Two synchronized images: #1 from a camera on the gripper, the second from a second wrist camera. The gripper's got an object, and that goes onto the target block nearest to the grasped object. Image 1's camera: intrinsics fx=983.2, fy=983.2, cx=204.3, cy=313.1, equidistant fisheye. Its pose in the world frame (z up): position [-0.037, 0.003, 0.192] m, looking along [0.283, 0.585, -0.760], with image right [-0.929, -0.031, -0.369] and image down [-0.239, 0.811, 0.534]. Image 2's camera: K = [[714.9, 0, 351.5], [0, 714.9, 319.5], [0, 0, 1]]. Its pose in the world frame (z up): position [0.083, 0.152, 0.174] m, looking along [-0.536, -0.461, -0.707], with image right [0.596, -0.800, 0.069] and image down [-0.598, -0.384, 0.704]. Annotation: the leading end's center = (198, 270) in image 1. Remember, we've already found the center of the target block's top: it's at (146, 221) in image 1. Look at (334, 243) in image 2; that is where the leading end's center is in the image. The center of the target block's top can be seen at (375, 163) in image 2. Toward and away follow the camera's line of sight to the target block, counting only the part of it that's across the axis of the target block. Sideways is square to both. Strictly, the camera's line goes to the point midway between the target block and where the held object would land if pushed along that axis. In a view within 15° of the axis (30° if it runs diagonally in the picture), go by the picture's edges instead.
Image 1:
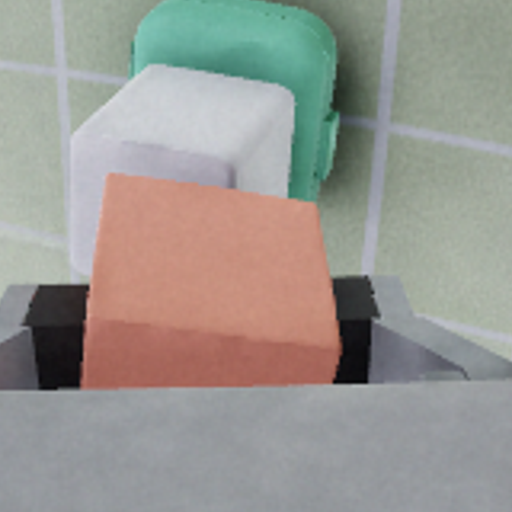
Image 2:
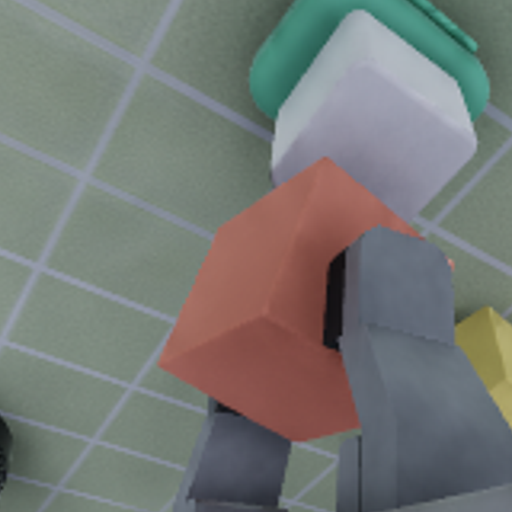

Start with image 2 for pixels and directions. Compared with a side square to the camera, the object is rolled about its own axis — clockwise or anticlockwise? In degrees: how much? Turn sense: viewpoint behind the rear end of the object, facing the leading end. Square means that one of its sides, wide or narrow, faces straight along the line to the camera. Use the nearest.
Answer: clockwise, 31 degrees

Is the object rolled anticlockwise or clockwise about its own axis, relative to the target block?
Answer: clockwise

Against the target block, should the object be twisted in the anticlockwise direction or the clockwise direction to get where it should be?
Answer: anticlockwise

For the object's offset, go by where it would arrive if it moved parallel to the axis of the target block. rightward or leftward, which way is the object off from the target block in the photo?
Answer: leftward

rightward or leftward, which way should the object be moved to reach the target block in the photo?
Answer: rightward

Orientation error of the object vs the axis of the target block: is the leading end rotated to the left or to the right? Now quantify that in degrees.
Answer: right, 18 degrees

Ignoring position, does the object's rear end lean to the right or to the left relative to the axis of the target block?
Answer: left

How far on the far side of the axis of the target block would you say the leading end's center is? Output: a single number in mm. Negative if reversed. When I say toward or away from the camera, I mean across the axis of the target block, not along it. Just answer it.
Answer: +10.7

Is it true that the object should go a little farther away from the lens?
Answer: No

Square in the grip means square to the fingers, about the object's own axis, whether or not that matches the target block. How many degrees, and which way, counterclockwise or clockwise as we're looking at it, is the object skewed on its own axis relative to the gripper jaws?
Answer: 10 degrees clockwise

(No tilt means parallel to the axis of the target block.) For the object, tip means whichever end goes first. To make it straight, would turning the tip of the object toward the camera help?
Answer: No

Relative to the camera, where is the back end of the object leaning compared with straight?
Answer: Away from the camera

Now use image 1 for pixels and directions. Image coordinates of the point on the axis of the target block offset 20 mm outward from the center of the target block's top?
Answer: (96, 277)

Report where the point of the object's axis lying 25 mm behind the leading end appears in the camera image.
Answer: (194, 374)

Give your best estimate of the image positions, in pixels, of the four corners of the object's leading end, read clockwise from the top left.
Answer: (105, 171), (319, 199), (278, 355), (90, 333)

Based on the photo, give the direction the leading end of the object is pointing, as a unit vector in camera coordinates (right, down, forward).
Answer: [0.02, -0.66, 0.75]

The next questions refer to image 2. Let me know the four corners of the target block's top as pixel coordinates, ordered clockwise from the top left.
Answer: (360, 52), (490, 142), (386, 251), (262, 183)

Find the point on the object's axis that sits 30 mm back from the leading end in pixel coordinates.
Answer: (295, 372)

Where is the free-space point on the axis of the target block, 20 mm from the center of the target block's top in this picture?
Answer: (385, 223)

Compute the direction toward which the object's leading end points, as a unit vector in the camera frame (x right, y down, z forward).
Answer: [0.23, -0.83, 0.52]

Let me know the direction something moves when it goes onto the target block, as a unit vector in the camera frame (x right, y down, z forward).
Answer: [-0.07, -0.70, 0.71]

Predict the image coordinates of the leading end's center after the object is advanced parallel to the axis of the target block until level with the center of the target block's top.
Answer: (332, 212)

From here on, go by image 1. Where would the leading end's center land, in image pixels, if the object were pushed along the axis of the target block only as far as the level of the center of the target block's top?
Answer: (221, 240)
